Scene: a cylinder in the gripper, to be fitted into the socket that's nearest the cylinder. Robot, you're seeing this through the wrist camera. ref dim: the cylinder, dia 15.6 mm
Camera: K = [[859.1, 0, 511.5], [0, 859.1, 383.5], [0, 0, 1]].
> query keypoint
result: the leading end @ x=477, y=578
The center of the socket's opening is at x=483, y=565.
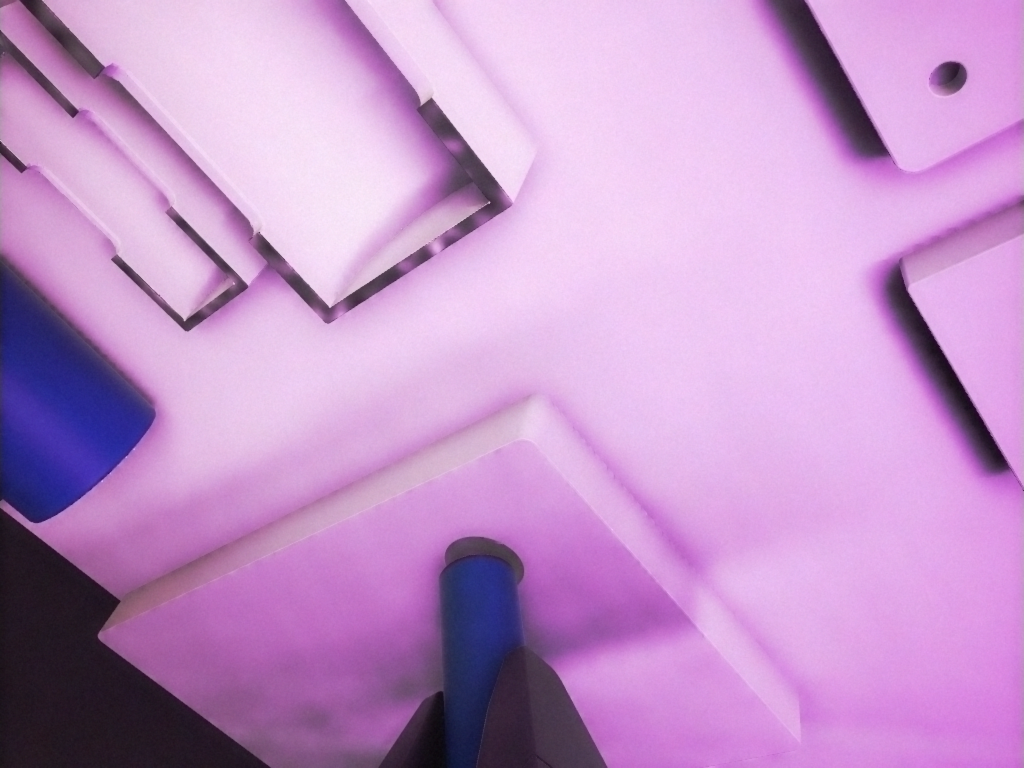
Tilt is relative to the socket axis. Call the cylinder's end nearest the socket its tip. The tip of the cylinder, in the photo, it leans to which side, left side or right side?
left
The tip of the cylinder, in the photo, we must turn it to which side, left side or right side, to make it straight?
right
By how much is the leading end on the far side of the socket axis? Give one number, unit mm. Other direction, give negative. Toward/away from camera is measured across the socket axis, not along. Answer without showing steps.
-2.9
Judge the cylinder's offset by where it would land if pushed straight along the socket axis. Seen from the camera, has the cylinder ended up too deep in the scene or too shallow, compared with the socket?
Too shallow
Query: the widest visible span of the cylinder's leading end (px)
77 px
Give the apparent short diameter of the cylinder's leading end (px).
50 px
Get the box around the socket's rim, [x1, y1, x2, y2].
[444, 537, 523, 592]
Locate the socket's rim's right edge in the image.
x=522, y=577
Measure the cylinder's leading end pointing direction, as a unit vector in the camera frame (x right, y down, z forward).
[-0.10, -0.61, 0.79]
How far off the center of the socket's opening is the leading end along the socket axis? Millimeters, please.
5.9 mm
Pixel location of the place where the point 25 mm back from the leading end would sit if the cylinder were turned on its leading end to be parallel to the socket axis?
x=444, y=686
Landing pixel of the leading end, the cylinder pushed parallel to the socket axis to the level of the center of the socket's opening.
x=483, y=556
